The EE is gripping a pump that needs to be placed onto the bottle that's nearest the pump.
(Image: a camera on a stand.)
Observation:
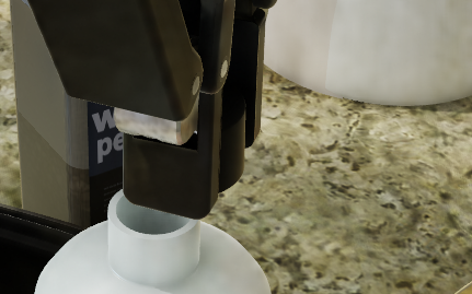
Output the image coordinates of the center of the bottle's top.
x=154, y=209
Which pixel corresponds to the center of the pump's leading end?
x=188, y=166
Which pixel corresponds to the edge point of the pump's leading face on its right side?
x=244, y=166
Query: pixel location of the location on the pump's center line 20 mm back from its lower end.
x=189, y=99
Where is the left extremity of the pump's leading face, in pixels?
x=132, y=165
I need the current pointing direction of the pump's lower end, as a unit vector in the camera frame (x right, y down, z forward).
[-0.02, 0.82, 0.57]
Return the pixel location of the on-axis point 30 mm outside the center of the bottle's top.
x=154, y=114
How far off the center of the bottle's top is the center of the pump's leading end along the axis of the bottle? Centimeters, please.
1.9 cm
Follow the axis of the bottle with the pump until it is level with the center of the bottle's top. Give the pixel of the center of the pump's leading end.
x=187, y=225
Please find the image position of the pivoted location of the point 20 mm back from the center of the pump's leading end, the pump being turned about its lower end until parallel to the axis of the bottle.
x=189, y=99
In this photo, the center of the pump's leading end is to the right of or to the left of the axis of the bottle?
Right
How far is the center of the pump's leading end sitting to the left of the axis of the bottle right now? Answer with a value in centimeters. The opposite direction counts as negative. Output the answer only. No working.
-0.8
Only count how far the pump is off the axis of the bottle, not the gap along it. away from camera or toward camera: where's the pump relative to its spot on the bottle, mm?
toward camera, 7 mm
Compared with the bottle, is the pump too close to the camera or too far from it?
Too close
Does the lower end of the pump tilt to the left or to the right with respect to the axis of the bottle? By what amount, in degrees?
1 deg right
